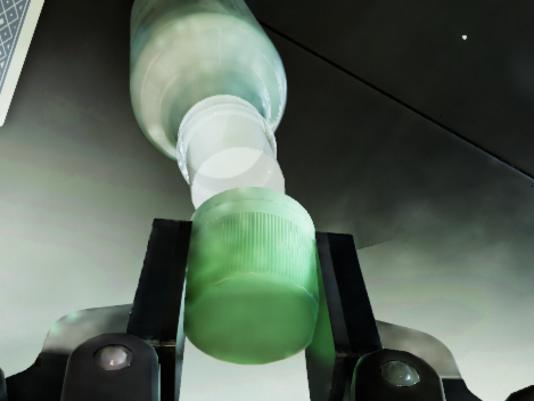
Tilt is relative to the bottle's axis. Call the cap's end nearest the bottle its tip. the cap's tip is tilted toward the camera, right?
yes
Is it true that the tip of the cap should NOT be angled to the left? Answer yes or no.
no
